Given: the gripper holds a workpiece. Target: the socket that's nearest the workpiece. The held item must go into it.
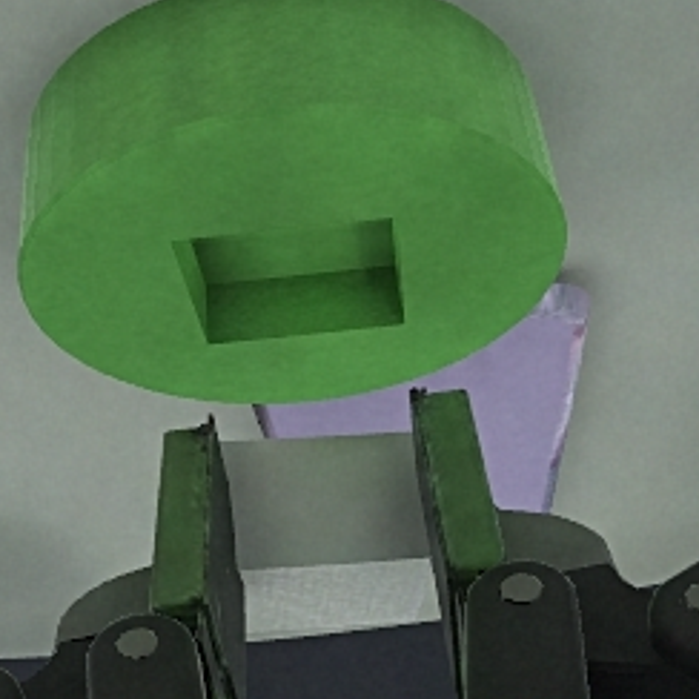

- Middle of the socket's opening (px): (295, 286)
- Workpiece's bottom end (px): (313, 477)
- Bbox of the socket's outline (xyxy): [171, 216, 405, 345]
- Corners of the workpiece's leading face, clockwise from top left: (218, 441), (421, 430), (395, 507), (217, 518)
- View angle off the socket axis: 59 deg
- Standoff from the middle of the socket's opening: 29.5 mm
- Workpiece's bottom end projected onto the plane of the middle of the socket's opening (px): (298, 314)
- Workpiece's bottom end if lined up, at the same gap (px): (311, 454)
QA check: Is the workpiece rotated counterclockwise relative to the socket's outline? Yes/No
No
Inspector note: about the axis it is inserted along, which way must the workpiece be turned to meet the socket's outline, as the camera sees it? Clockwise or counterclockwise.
counterclockwise
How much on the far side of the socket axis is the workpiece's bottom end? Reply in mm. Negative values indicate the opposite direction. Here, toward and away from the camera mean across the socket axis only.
+9.3
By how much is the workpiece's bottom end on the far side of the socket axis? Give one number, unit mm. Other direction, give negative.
+9.3
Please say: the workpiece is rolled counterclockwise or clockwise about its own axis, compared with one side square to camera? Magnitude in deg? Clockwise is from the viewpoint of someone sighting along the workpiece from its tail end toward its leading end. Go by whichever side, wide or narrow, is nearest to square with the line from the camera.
Clockwise, 7 deg
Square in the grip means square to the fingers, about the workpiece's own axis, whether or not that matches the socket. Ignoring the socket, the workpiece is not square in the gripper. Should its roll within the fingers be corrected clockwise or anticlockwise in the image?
Anticlockwise
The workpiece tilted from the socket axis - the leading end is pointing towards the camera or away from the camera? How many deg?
Away, 3 deg
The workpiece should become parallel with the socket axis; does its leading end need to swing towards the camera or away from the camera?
Towards
